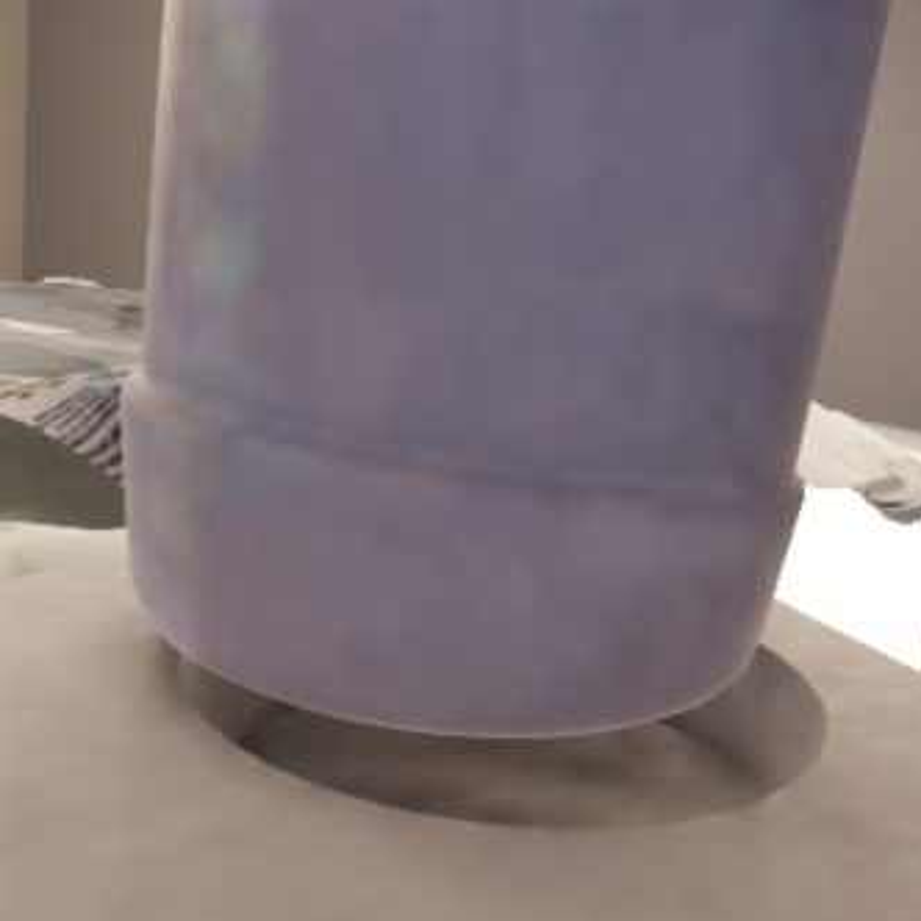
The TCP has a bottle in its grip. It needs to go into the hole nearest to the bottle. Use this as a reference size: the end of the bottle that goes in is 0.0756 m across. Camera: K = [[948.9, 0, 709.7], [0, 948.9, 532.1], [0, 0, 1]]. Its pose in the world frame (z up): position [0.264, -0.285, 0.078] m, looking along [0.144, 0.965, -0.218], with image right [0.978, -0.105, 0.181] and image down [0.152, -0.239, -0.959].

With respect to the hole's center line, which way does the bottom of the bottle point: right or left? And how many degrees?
0 degrees
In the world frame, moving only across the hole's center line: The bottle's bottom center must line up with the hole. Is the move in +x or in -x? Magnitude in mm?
+x, 8.2 mm
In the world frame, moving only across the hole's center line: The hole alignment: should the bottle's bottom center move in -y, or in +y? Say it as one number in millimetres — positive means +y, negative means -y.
-2.5
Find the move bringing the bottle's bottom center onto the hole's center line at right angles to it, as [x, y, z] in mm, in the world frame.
[8.2, -2.5, 0.0]
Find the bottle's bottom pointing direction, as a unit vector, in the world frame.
[-0.01, 0.00, -1.00]
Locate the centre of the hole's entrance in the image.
x=527, y=660
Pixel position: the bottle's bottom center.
x=466, y=620
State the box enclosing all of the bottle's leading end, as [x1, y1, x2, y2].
[154, 540, 731, 749]
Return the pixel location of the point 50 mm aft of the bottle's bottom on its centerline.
x=524, y=209
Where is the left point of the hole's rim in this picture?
x=198, y=625
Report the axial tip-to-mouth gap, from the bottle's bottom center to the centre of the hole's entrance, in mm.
3.3 mm
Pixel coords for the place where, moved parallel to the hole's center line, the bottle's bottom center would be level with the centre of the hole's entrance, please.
x=463, y=644
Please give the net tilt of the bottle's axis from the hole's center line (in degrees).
0 degrees
